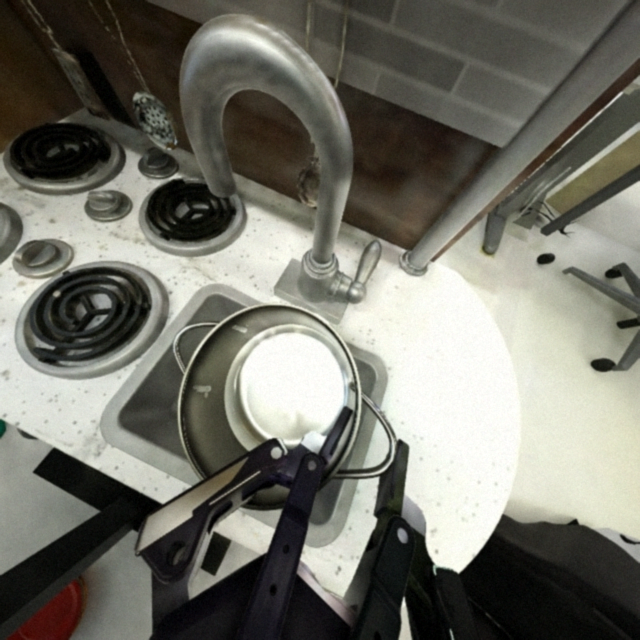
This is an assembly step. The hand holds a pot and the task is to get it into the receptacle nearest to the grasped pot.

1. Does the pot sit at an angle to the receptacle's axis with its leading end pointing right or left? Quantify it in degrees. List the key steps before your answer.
Leading end at (290, 386)
50 mm back along its center line: (269, 390)
If it were straight, that would be at (289, 386)
The difference has a component of 19.8 px left
At about 1.4 px/mm, that's 19.8 / 1.4 = 14.1 mm
Its back end leans asin(14.1 / 50) = 16° that way, so its leading end points right
So: Right, 16°

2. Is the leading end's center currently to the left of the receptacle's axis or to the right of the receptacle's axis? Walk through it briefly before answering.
Leading end at (290, 386), receptacle at (260, 393)
Gap along the axis ≈ 25.6 mm
Pushed straight in, it lands at (291, 387)
Its miss has a component of 30.1 px right
Scale that way ≈ 0.94 px/mm
Offset = 30.1 / 0.94 = 32.0 mm
So: Right

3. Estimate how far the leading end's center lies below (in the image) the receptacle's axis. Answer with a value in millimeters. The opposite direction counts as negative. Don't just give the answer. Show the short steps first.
Leading end at (290, 386), receptacle at (260, 393)
Gap along the axis ≈ 25.6 mm
Pushed straight in, it lands at (291, 387)
Its miss has a component of 6.0 px toward the top of the picture
Scale that way ≈ 0.99 px/mm
Offset = 6.0 / 0.99 = 6.1 mm
So: -6.1

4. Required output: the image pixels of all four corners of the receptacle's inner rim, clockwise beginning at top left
(211, 290), (380, 369), (327, 532), (111, 422)

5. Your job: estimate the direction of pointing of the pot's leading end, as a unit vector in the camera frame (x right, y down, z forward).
[0.17, 0.27, 0.95]
